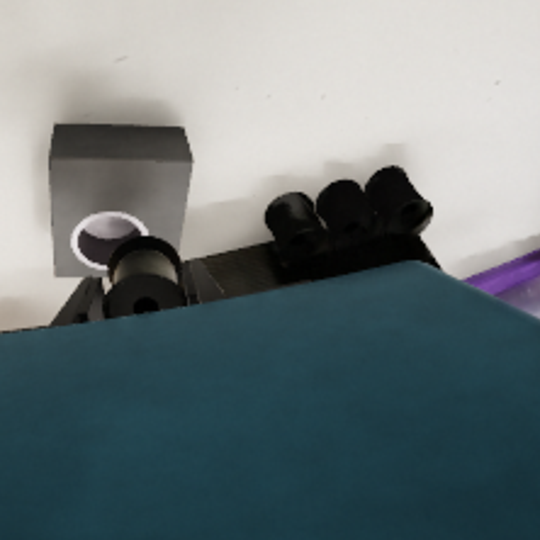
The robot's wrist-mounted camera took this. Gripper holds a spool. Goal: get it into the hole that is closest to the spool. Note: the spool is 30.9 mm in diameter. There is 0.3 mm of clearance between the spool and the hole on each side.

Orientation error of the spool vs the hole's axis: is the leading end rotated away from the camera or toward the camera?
away
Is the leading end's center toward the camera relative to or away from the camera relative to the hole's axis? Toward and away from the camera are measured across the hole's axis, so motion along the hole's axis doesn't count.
toward
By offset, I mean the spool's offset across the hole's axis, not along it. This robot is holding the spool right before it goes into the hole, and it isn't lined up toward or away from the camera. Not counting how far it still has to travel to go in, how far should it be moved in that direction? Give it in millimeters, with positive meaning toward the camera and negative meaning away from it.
-12 mm
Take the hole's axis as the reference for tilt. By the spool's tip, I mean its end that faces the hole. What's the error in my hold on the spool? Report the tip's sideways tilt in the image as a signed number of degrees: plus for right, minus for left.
3°
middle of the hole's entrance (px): (110, 242)
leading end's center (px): (145, 270)
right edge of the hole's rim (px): (143, 240)
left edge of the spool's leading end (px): (107, 271)
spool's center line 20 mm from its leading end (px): (145, 293)
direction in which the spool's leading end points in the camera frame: [-0.05, -0.33, 0.94]
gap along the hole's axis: 32 mm
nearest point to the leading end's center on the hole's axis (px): (112, 291)
